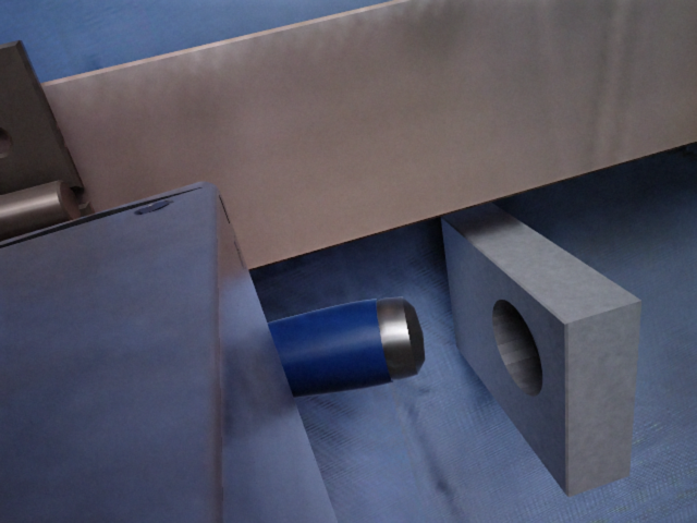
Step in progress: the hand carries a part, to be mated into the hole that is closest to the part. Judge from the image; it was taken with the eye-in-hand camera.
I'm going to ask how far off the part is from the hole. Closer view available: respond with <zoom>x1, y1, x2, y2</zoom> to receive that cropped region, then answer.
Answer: <zoom>210, 163, 570, 523</zoom>
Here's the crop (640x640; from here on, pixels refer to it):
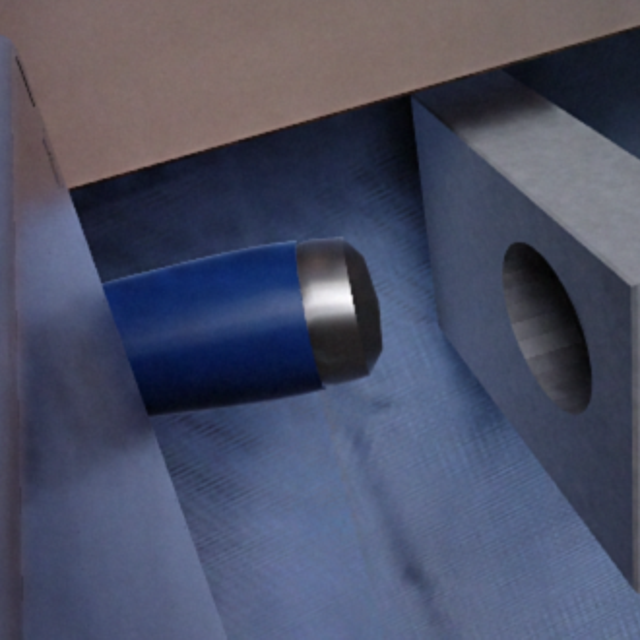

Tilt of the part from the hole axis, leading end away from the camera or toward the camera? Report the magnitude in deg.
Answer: toward, 13°

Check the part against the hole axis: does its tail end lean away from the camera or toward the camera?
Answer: away

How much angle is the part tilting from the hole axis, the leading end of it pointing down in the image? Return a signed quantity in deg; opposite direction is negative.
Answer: 6

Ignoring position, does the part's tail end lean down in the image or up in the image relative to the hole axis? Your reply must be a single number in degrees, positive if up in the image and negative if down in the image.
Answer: 6

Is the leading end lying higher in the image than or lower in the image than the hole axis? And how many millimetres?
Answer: higher, 12.4 mm

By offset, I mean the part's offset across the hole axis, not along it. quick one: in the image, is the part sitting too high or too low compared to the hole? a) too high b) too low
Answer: a

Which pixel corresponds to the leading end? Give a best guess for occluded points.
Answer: [379, 301]

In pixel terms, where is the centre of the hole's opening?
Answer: [543, 327]

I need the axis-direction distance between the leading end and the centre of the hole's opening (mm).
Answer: 27.6 mm

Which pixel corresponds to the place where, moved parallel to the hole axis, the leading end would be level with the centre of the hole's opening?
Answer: [525, 257]

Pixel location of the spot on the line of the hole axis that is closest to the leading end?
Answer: [398, 372]
